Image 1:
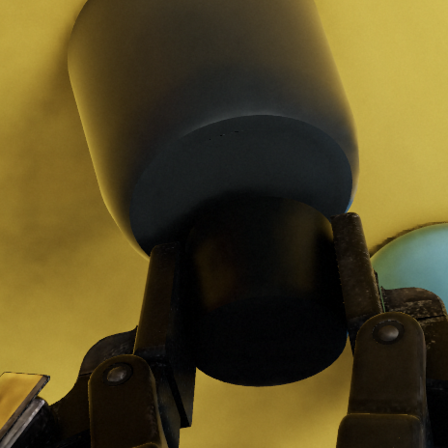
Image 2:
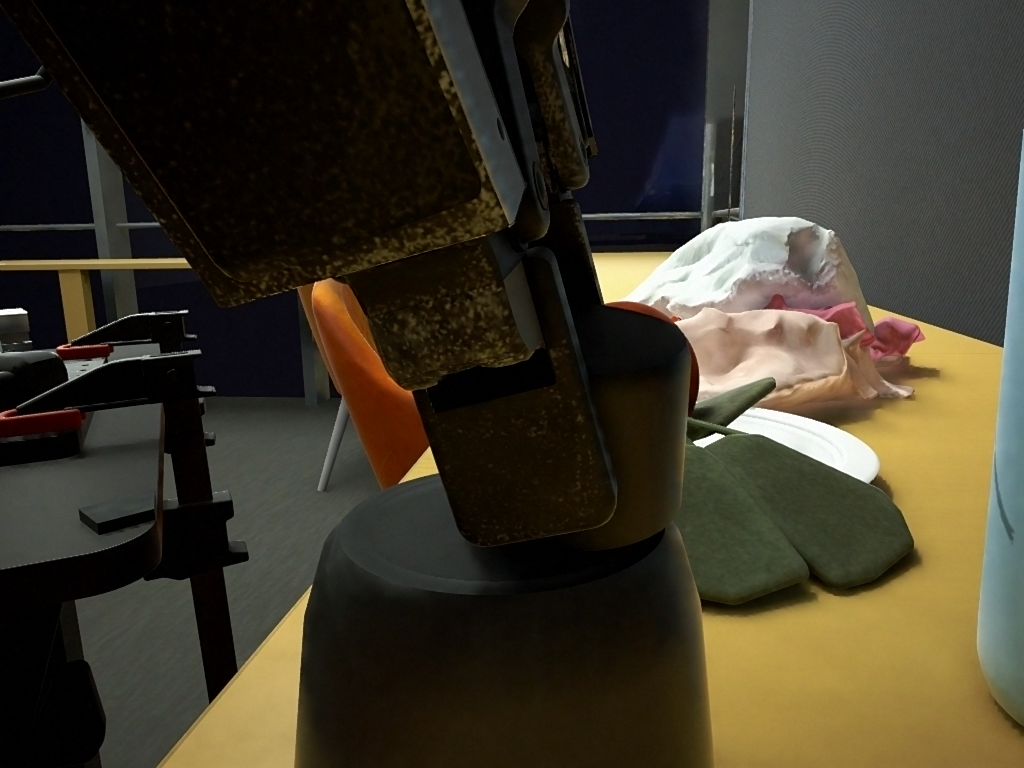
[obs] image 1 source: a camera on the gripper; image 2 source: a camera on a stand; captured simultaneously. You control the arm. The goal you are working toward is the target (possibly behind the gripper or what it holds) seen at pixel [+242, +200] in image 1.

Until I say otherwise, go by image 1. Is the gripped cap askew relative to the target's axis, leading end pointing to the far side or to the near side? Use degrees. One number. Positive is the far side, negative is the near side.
-3
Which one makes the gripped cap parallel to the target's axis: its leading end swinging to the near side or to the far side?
far side
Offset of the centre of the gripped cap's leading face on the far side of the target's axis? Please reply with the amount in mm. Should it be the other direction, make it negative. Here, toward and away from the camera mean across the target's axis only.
11.2
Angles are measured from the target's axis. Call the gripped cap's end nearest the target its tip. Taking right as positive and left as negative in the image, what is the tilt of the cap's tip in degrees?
9°
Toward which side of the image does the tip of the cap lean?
Right
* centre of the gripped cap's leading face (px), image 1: (260, 247)
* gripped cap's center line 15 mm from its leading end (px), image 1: (265, 298)
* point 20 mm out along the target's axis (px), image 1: (259, 261)
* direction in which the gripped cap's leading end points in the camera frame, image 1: [-0.05, -0.62, 0.78]
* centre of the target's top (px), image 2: (501, 522)
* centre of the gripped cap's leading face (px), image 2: (567, 488)
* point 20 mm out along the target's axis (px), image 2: (499, 408)
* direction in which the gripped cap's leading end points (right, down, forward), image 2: [0.00, 0.93, 0.36]
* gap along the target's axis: 6.3 mm
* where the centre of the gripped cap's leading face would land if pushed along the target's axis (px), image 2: (567, 523)
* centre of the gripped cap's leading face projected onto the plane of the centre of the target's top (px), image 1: (255, 229)
